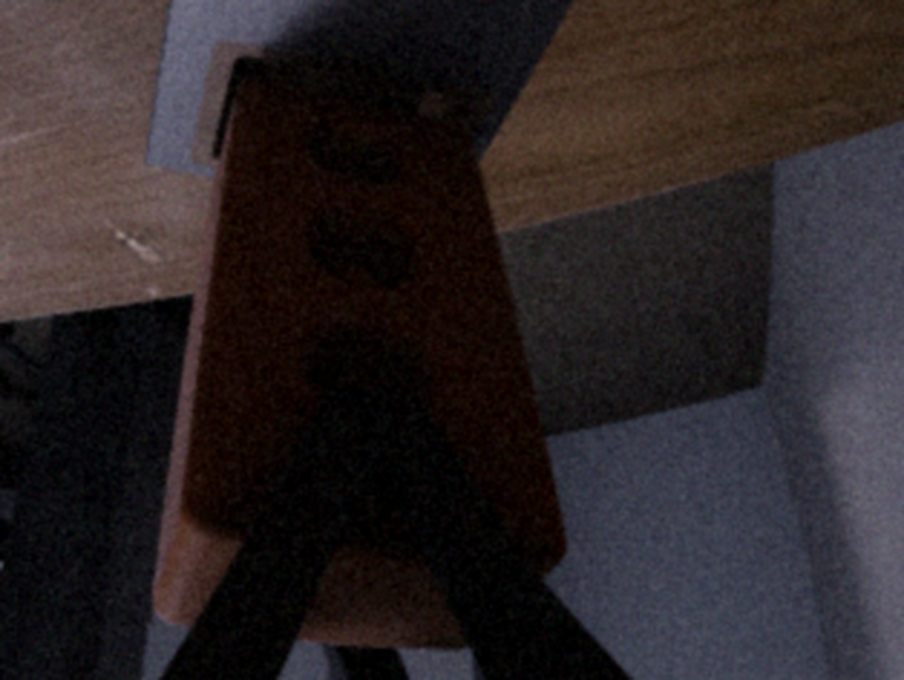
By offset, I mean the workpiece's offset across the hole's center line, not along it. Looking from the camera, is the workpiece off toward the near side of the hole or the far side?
Far side
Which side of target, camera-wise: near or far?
Far.
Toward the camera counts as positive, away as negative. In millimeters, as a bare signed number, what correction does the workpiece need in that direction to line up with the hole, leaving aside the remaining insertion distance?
2
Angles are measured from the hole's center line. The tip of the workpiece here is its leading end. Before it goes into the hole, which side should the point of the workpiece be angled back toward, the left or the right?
It should be angled back toward the right.
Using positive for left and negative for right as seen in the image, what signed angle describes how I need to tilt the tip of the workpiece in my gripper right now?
-2°
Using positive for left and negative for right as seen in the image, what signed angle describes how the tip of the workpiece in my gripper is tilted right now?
2°
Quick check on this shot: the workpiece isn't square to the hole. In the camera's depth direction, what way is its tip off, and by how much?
Away from the camera, 14°
